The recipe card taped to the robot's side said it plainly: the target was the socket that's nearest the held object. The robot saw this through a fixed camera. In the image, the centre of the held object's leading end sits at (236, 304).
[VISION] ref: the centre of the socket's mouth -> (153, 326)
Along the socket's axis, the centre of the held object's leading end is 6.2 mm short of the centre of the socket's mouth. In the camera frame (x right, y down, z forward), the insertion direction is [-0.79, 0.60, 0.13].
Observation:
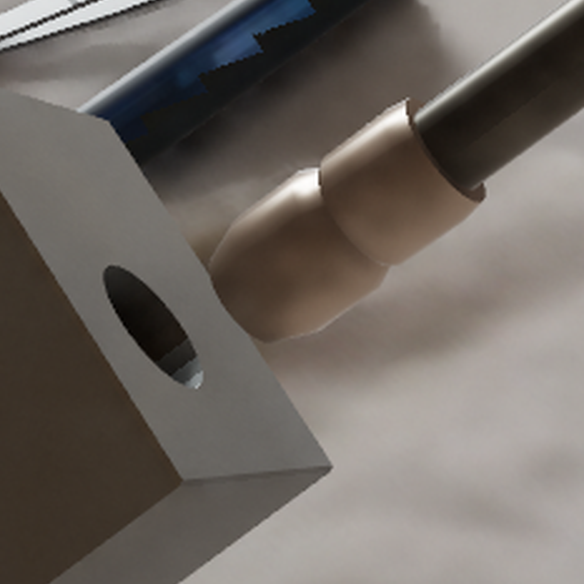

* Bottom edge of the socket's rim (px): (199, 386)
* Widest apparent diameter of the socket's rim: 150 px
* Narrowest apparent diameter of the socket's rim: 47 px
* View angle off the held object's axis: 66°
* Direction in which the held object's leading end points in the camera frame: [-0.78, 0.57, 0.27]
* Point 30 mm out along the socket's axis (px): (408, 132)
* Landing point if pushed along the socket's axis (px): (185, 343)
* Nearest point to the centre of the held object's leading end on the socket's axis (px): (205, 286)
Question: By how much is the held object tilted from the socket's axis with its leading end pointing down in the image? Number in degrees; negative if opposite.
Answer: 0
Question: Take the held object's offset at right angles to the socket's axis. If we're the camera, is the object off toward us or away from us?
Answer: away from us
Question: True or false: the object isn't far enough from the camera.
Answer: False
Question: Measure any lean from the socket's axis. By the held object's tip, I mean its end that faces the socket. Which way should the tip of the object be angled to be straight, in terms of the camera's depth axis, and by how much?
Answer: Toward the camera, 8°
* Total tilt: 8°
